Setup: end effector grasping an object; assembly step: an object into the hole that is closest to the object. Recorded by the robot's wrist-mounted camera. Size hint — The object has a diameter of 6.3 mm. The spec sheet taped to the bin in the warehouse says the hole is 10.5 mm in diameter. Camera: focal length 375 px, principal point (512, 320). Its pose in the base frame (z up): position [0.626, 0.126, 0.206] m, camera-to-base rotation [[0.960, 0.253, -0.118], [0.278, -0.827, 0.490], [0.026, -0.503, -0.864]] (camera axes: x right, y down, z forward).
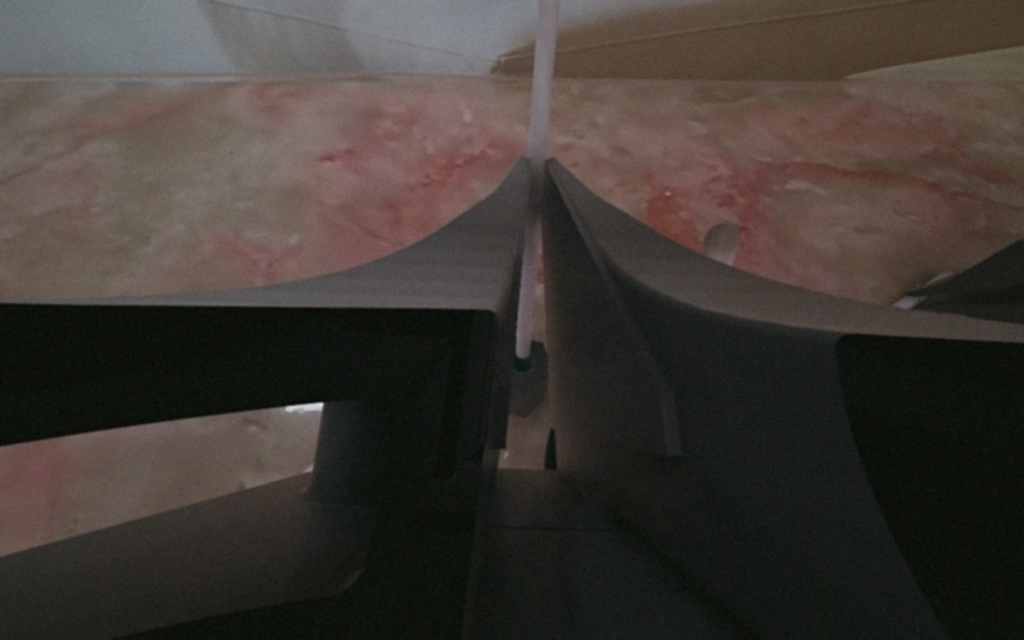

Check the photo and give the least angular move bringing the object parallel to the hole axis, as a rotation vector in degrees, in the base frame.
[9, 3, 0]
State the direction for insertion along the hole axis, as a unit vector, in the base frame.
[0.00, 0.00, -1.00]
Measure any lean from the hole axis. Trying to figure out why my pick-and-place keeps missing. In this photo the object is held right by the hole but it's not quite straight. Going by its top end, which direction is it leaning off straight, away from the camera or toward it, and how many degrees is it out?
Away from the camera, 10°
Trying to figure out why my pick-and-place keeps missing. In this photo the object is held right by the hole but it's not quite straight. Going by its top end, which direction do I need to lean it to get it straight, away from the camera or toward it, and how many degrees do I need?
Toward the camera, 10°
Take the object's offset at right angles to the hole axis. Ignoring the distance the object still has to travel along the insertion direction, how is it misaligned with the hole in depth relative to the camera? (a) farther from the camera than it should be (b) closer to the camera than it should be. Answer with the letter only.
a
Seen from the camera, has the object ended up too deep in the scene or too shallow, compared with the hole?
Too deep
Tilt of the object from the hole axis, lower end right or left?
Right
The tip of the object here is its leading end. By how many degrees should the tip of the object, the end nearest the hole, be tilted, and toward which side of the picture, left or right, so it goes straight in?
2° to the left
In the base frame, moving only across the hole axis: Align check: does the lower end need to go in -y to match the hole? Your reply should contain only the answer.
Yes
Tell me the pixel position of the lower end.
(522, 355)
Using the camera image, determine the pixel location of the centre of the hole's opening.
(522, 361)
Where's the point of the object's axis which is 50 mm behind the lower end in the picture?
(528, 276)
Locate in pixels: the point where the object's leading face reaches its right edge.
(528, 356)
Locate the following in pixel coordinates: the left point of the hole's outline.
(511, 360)
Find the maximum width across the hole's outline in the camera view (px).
22 px
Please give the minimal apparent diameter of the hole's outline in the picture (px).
20 px
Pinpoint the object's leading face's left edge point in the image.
(516, 354)
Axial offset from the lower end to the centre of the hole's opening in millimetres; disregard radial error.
3.1 mm
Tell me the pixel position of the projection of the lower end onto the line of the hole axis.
(522, 359)
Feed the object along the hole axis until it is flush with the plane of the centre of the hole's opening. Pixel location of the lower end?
(522, 358)
